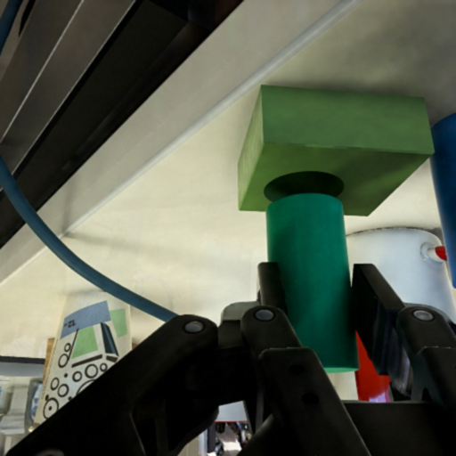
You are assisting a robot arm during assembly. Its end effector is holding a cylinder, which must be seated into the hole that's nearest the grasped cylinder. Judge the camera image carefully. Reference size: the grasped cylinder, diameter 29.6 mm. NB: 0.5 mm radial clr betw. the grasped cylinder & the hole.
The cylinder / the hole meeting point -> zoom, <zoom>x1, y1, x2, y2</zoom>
<zoom>196, 140, 456, 400</zoom>
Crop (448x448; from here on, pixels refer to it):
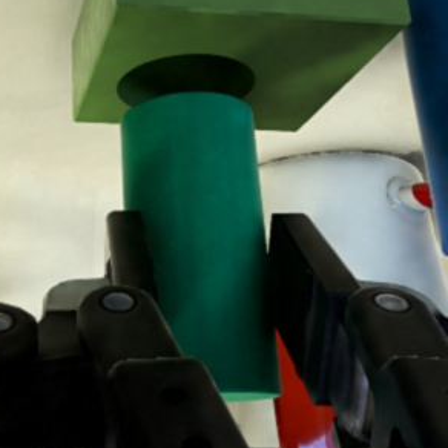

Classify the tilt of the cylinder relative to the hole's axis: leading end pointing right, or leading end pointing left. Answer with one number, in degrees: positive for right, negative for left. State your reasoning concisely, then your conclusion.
Leading end at [185, 118]
50 mm back along its center line: [201, 343]
If it were straight, that would be at [202, 343]
The difference has a component of 0.3 px left
At about 4.98 px/mm, that's 0.3 / 4.98 = 0.1 mm
Its rear end leans asin(0.1 / 50) = 0° that way
Answer: 0

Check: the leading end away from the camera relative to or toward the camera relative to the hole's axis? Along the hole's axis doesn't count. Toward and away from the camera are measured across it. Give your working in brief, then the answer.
Leading end at [185, 118], hole at [185, 86]
Gap along the axis ≈ 5.4 mm
Pushed straight in, it lands at [183, 96]
Its miss has a component of 9.7 px away from the camera
Scale that way ≈ 1.91 px/mm
Offset = 9.7 / 1.91 = 5.1 mm
Answer: Away
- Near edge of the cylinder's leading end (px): [183, 90]
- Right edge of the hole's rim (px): [255, 80]
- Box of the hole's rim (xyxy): [116, 54, 255, 114]
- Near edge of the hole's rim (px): [182, 54]
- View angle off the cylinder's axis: 67°
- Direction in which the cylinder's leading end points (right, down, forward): [-0.01, -0.93, 0.36]
